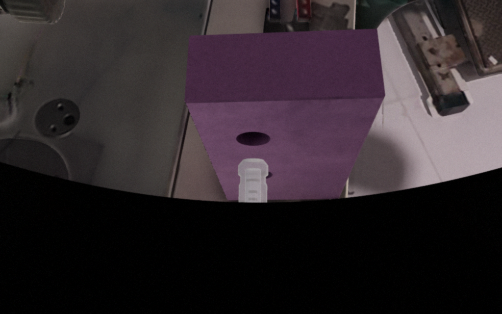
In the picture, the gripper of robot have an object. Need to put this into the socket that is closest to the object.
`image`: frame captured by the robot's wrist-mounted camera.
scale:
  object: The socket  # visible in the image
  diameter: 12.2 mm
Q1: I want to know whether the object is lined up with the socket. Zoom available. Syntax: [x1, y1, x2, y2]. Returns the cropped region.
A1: [190, 90, 300, 200]
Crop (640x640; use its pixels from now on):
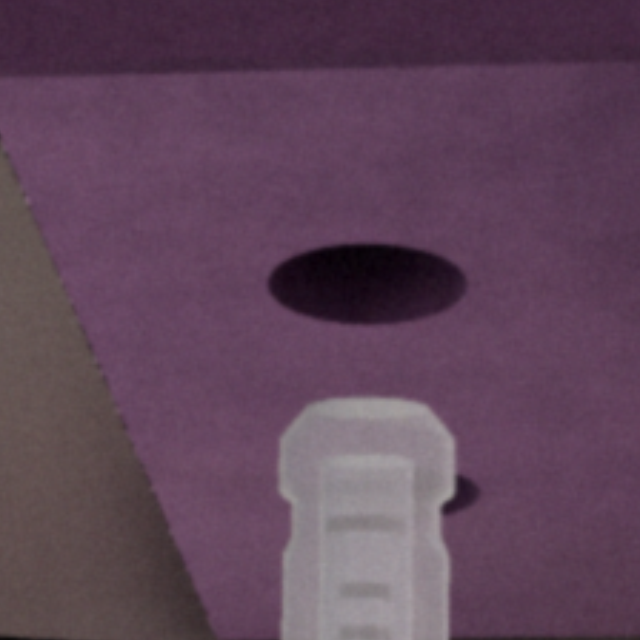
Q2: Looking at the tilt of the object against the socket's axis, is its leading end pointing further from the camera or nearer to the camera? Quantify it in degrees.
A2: 11° nearer
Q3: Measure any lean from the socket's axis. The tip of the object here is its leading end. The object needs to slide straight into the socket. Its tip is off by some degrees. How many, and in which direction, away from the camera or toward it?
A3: 11 degrees, toward the camera.
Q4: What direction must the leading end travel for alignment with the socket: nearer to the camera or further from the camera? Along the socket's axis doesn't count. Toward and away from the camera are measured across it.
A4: further
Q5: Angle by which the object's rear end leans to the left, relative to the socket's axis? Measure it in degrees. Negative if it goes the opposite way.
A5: 0
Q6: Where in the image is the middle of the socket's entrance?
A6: (367, 285)
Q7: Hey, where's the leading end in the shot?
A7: (367, 408)
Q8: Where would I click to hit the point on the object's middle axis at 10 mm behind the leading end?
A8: (366, 582)
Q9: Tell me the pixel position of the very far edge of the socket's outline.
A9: (367, 324)
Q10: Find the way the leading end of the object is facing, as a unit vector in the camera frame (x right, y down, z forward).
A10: [0.01, -0.98, 0.18]
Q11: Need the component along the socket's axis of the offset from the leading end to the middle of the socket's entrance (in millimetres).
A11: 10.5
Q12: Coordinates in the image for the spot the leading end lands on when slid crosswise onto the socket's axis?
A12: (366, 446)
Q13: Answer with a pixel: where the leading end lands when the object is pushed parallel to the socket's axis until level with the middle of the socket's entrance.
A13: (368, 242)
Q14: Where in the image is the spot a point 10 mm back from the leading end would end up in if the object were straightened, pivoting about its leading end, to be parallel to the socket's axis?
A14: (367, 575)
